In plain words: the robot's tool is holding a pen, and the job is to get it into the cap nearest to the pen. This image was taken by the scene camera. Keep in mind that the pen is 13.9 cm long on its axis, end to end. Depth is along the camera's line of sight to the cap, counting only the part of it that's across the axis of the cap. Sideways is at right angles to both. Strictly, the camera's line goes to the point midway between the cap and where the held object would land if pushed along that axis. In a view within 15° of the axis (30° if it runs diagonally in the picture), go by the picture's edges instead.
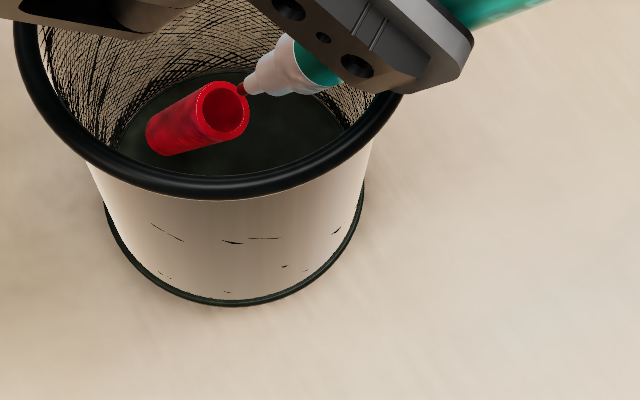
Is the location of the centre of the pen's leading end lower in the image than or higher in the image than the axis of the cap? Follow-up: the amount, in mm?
3 mm higher
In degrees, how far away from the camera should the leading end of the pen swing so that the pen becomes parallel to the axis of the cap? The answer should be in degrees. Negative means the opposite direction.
-1
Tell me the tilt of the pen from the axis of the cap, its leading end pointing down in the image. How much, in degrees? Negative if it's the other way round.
0
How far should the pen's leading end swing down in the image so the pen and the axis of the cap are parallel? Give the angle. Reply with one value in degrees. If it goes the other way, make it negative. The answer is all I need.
0
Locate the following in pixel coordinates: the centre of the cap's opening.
[223, 110]
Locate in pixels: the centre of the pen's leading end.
[240, 90]
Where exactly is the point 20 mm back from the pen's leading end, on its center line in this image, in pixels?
[275, 74]
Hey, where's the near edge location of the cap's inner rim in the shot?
[204, 118]
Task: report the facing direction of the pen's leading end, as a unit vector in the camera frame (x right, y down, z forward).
[-0.51, 0.09, 0.86]
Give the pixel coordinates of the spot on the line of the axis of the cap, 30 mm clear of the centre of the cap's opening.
[274, 88]
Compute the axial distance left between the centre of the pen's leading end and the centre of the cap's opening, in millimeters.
11
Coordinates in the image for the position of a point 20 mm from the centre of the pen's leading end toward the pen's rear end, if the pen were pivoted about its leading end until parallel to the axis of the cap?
[275, 74]
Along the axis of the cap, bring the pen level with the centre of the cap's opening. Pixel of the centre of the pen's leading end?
[222, 98]
